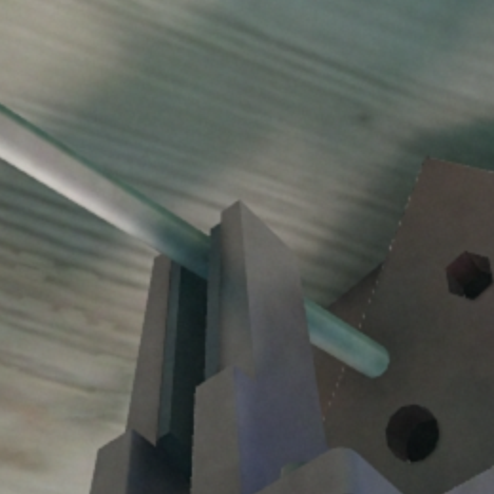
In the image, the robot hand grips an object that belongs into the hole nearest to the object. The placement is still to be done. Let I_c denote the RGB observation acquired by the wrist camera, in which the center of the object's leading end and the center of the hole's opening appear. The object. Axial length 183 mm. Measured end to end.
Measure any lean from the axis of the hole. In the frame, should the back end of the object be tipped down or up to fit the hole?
down
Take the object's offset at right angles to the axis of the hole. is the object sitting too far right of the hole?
no
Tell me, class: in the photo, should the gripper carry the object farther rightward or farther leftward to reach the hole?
It should carry it farther rightward.
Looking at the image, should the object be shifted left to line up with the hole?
No
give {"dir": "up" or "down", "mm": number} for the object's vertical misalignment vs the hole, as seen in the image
{"dir": "up", "mm": 10.8}
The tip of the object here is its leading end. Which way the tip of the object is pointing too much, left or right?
It points too much to the right.
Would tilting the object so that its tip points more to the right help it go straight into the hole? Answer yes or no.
no
